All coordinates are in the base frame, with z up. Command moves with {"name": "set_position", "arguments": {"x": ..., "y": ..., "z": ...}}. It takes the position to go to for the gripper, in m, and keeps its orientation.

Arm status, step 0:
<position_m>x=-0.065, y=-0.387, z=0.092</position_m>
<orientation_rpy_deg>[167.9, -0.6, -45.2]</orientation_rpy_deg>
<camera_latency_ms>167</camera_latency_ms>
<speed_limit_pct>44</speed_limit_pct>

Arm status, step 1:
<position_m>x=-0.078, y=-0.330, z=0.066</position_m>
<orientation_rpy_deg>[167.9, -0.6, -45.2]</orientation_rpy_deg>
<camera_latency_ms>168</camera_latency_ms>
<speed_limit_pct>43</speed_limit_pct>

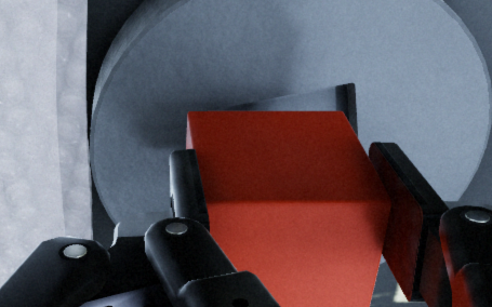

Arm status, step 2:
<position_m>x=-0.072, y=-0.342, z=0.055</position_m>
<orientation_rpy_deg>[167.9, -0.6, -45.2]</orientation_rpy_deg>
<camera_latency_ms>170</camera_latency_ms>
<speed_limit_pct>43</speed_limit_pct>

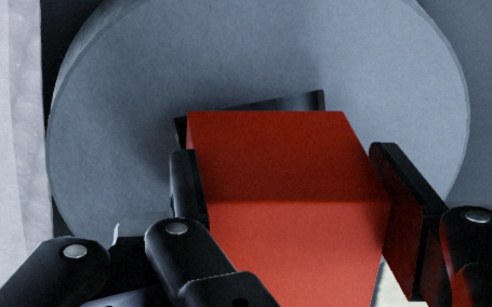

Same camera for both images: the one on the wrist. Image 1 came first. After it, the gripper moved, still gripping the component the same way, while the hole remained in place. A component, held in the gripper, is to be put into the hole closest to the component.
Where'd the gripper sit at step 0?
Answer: x=-0.065, y=-0.387, z=0.092
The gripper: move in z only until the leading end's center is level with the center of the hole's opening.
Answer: {"name": "set_position", "arguments": {"x": -0.072, "y": -0.342, "z": 0.043}}
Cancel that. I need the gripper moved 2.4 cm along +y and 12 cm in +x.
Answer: {"name": "set_position", "arguments": {"x": 0.048, "y": -0.318, "z": 0.055}}
